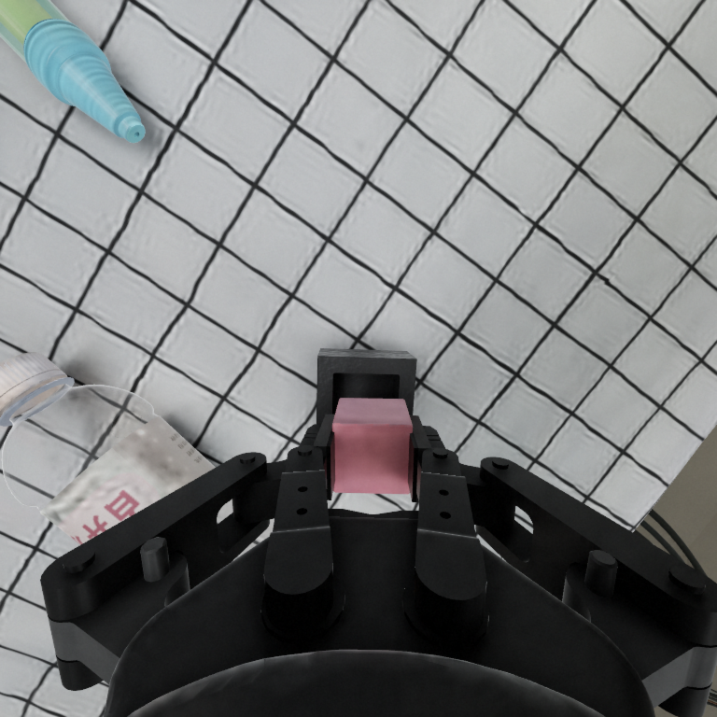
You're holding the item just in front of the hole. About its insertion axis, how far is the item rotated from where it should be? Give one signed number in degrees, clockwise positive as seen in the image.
-2°

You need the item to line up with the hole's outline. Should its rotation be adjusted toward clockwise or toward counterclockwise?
It should be adjusted toward clockwise.

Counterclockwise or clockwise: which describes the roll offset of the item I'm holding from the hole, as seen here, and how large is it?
Counterclockwise, 2°.

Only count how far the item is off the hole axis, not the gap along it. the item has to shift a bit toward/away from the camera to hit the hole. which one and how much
toward, 8.2 mm

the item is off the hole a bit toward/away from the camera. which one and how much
away, 8.2 mm

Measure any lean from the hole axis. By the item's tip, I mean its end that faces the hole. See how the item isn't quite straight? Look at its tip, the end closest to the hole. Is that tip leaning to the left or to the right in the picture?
Right

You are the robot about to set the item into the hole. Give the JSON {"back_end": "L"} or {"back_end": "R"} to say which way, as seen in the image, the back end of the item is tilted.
{"back_end": "L"}

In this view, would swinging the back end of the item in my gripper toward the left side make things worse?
Yes
